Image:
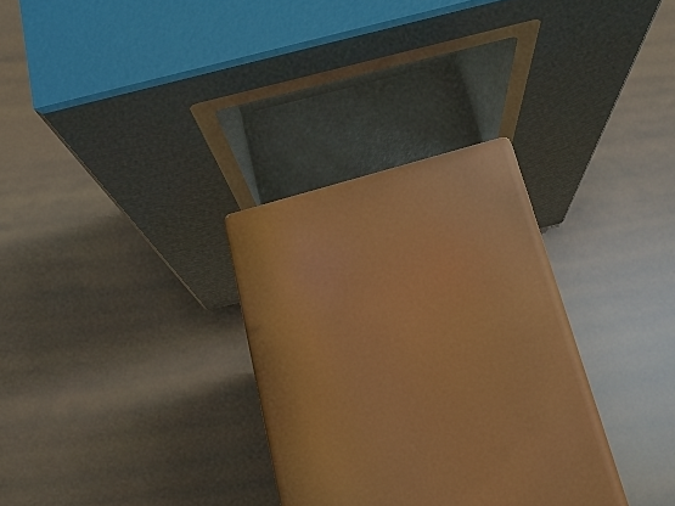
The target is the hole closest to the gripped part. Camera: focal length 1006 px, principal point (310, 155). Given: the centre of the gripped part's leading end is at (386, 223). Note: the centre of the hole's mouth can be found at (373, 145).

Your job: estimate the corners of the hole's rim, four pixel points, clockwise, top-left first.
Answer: (213, 111), (518, 35), (491, 170), (266, 226)

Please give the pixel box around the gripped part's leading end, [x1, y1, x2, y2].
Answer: [220, 131, 513, 290]

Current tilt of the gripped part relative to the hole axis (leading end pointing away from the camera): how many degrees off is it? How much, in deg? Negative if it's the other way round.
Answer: 0

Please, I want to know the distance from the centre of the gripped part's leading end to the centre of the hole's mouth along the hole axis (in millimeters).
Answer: 12.2 mm

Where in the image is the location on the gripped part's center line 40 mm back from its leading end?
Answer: (455, 485)

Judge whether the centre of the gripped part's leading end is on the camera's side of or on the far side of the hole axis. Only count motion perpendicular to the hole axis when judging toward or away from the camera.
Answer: Far side

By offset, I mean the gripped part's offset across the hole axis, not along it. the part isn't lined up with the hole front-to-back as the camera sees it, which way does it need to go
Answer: forward, toward the camera

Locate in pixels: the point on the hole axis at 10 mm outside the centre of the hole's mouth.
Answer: (389, 203)

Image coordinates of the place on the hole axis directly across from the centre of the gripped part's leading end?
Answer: (392, 216)

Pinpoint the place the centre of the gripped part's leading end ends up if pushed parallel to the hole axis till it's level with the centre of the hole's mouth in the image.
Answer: (367, 153)

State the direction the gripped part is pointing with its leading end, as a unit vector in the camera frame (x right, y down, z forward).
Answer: [-0.22, -0.90, 0.38]

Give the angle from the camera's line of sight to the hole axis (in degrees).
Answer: 68°

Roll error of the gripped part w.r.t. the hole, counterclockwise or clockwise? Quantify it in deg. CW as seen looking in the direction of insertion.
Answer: Counterclockwise, 6°
